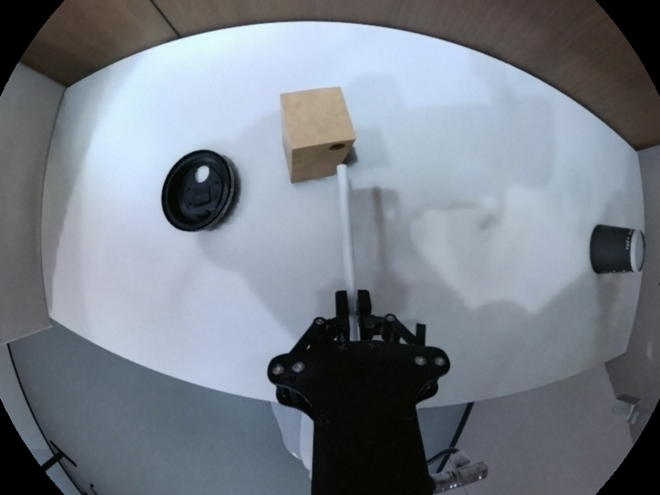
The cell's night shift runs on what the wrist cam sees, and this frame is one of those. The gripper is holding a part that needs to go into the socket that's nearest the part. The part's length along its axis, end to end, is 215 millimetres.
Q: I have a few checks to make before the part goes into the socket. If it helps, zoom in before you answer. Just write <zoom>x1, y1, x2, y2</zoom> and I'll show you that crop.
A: <zoom>290, 120, 390, 220</zoom>
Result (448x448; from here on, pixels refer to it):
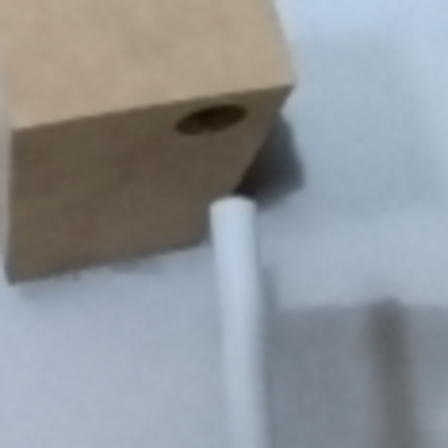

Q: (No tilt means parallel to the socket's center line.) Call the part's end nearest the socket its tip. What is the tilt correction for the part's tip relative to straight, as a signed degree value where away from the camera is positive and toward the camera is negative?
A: -5°

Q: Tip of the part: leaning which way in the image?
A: Right

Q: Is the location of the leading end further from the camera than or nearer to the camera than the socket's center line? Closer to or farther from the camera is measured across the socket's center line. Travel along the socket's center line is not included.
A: Further

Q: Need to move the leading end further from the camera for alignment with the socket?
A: No

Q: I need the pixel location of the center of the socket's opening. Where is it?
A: (211, 120)

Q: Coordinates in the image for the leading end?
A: (233, 206)

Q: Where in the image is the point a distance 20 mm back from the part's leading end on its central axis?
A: (241, 322)

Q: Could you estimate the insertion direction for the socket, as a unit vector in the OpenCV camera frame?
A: [-0.23, -0.97, -0.02]

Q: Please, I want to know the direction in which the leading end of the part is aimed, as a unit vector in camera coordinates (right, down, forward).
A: [-0.06, -1.00, 0.04]

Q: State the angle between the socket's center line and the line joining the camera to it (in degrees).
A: 69 deg

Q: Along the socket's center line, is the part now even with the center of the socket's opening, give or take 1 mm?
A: No

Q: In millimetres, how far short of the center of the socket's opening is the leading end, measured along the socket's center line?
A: 13.4 mm

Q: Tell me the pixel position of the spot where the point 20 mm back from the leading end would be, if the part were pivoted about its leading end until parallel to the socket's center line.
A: (262, 321)

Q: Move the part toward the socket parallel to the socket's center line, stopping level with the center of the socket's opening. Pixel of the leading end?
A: (213, 133)

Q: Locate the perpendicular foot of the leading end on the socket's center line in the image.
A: (231, 195)

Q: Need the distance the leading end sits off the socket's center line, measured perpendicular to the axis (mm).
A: 6.5 mm
